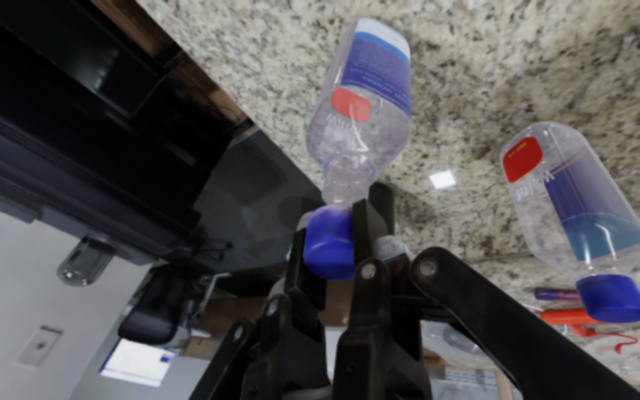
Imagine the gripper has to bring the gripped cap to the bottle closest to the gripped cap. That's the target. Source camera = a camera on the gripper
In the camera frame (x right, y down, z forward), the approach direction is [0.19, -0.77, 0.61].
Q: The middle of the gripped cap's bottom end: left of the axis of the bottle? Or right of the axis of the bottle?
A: Left
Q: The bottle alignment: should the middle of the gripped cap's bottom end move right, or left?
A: Right
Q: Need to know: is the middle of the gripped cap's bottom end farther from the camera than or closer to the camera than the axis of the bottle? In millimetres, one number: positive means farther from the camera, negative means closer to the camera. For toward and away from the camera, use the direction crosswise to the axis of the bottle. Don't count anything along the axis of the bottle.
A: 4
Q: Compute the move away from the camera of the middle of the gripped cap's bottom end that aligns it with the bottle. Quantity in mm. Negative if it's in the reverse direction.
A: -4
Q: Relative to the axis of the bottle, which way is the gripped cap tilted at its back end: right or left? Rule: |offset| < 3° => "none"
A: Right
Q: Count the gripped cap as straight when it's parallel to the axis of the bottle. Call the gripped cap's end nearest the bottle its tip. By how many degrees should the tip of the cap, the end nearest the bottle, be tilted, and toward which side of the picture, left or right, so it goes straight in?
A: 6° to the right
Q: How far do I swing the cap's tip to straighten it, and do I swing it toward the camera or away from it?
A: 14°, toward the camera
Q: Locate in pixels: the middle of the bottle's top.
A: [344, 197]
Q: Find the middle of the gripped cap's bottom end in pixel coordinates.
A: [336, 226]
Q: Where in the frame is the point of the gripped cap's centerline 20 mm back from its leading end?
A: [336, 257]
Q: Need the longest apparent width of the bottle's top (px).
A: 47 px
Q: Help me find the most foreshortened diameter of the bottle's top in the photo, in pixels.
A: 30 px
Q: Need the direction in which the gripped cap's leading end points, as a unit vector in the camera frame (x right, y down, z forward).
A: [0.07, -0.61, 0.79]
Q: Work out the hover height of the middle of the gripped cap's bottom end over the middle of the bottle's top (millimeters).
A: 16 mm
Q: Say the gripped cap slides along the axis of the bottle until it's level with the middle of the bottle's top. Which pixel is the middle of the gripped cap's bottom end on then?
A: [341, 202]
